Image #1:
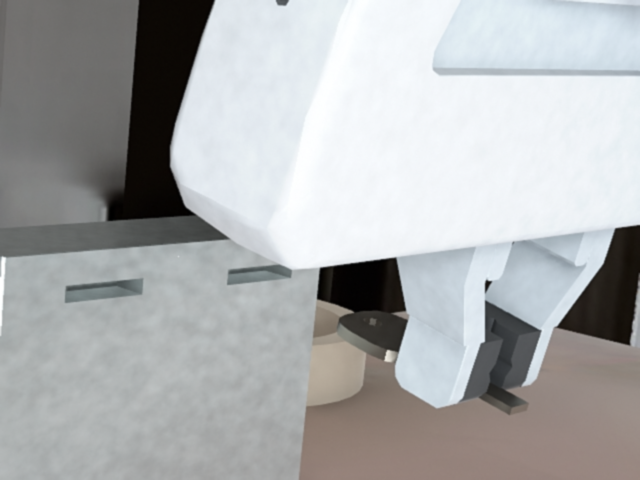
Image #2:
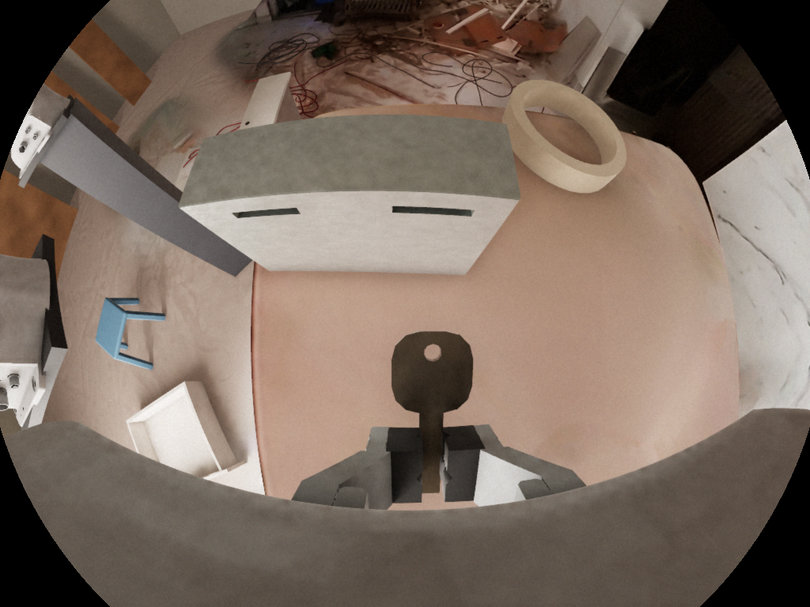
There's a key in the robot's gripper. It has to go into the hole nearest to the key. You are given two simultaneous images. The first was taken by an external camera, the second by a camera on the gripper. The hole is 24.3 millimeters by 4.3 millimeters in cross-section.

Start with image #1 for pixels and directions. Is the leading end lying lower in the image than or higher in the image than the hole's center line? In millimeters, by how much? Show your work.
Leading end at x=354, y=317, hole at x=260, y=274
Gap along the axis ≈ 34.9 mm
Pushed straight in, it lands at x=260, y=289
Its miss has a component of 14.4 px toward the bottom of the picture
Scale that way ≈ 3.69 px/mm
Offset = 14.4 / 3.69 = 3.9 mm
Final answer: 3.9 mm lower
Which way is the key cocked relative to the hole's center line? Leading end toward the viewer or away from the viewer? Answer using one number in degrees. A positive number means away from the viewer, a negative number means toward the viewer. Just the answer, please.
-5
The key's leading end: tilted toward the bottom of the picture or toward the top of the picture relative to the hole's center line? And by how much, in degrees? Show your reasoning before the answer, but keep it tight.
Leading end at x=354, y=317
50 mm back along its center line: x=506, y=401
If it were straight, that would be at x=510, y=365
The difference has a component of 36.3 px toward the bottom of the picture
At about 4.24 px/mm, that's 36.3 / 4.24 = 8.6 mm
Its back end leans asin(8.6 / 50) = 10° that way, so its leading end points toward the top of the picture
Final answer: 10° up
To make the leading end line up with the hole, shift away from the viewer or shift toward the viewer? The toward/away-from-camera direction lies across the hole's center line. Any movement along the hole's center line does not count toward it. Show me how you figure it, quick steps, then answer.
Image #1: leading end at x=354, y=317, hole at x=260, y=274
Image #2: leading end at x=432, y=330, hole at x=433, y=210
Let g be the gap along the axis, d the offset away from image #1's camera, and s the offset downward in image #1
s ≈ 3.9 mm
In image #1 it looks 26.3 mm out along the axis: 0.72 g + 0.69 d = 26.3
In image #2 it looks 0.1 mm across the axis (right is positive): 0.93 d - 0.37 s = 0.1
Solving: g = 34.9 mm, d = 1.7 mm
Final answer: Toward
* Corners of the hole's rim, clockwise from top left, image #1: x=228, y=269, x=292, y=263, x=291, y=278, x=226, y=285
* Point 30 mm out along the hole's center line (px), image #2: x=432, y=311
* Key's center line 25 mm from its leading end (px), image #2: x=431, y=414
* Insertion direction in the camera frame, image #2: [0.03, -0.98, 0.18]
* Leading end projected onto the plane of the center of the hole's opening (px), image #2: x=433, y=217
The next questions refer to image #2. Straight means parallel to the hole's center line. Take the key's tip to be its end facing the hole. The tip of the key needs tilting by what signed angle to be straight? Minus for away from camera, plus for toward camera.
-11°
